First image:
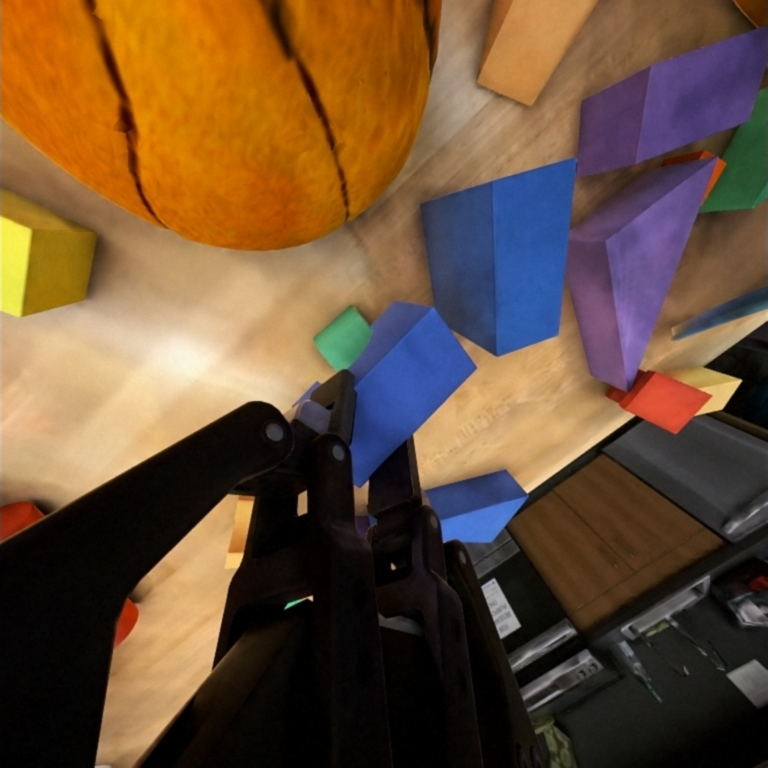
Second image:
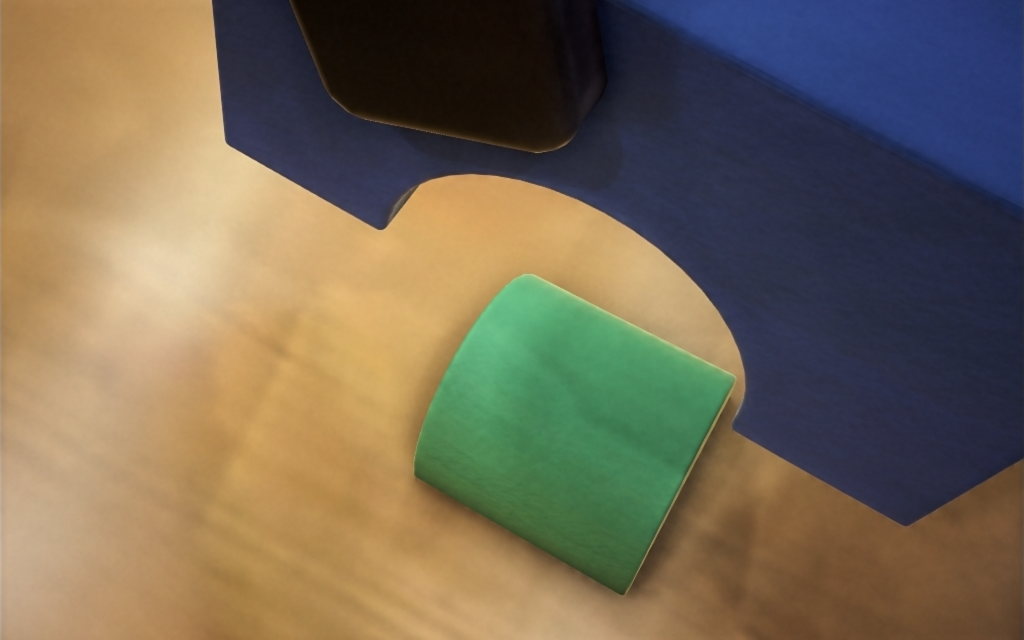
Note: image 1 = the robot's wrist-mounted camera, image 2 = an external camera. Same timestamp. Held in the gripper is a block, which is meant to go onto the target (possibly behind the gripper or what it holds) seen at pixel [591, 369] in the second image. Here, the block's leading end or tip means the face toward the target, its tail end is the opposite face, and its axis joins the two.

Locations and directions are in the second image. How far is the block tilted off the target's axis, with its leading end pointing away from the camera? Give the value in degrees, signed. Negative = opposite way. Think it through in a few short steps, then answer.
If it were straight, the block would be seen about 40° from end-on
It's seen about 40° from end-on
Its tail end leans 40 - 40 = 0°
Answer: 0
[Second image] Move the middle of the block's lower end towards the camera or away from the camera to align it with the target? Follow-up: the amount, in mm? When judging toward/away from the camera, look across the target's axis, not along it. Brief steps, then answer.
The second image: leading end at (628, 204), target at (591, 369)
The first image: leading end at (366, 375), target at (353, 349)
Let g be the gap along the axis, d the offset away from the second image's camera, and s the offset to the right in the second image
s ≈ 0.0 mm
In the second image it looks 17.6 mm out along the axis: 0.51 g + 0.86 d = 17.6
In the first image it looks 15.4 mm out along the axis: 0.37 g - 0.76 d - 0.53 s = 15.4
Solving: g = 37.7 mm, d = -1.9 mm
Answer: Away, 1.9 mm
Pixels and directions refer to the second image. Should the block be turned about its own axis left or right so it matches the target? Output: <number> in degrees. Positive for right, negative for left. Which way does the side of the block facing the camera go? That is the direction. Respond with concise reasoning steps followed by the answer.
Across its leading end, its midline runs from (325, 38) to (952, 382)
Matched to the target, that would run from (331, 32) to (949, 390)
So it's rolled about 2° right
Answer: -2
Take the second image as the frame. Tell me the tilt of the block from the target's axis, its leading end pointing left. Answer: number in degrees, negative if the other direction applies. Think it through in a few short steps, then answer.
Leading end at (628, 204)
20 mm back along its center line: (694, 70)
If it were straight, that would be at (661, 58)
The difference has a component of 34.4 px right
At about 11.5 px/mm, that's 34.4 / 11.5 = 3.0 mm
Its tail end leans asin(3.0 / 20) = 9° that way, so its leading end points left
Answer: 9
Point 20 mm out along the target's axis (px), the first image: (358, 361)
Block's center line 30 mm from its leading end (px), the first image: (387, 397)
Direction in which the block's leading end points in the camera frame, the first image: [-0.35, -0.34, 0.87]
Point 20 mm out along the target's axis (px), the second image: (610, 286)
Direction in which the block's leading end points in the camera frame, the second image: [-0.19, 0.49, 0.85]
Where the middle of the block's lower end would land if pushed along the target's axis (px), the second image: (589, 380)
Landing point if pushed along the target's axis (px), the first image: (355, 351)
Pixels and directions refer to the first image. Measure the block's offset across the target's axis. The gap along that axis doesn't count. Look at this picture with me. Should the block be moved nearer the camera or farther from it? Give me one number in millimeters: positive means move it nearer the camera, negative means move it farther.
+1.5 mm
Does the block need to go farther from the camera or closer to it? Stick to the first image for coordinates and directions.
Closer to the camera, by 1.5 mm.
